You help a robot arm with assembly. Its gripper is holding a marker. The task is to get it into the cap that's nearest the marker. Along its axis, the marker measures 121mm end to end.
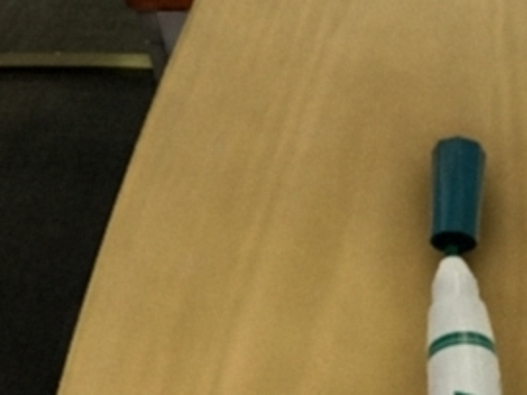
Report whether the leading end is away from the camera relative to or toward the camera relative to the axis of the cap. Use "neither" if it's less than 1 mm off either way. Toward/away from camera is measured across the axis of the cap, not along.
Toward

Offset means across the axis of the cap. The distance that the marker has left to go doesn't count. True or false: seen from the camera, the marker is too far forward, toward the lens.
True

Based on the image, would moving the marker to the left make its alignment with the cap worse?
Yes

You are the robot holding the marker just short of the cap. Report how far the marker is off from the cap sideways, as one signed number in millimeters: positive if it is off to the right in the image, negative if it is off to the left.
-0.9 mm

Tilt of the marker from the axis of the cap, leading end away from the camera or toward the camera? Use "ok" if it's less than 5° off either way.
Away

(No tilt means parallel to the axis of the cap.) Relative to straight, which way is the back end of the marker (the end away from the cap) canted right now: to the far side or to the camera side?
Camera side

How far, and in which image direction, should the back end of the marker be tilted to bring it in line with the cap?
7° to the left

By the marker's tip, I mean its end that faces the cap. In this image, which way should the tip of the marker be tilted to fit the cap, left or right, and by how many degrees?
Right, 7 degrees
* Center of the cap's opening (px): (453, 242)
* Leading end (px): (449, 247)
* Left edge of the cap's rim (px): (431, 241)
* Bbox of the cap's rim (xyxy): [431, 231, 474, 253]
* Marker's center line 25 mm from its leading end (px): (456, 315)
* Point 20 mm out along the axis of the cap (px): (449, 301)
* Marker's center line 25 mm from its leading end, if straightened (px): (444, 326)
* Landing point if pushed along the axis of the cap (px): (451, 225)
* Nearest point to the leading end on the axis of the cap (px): (451, 263)
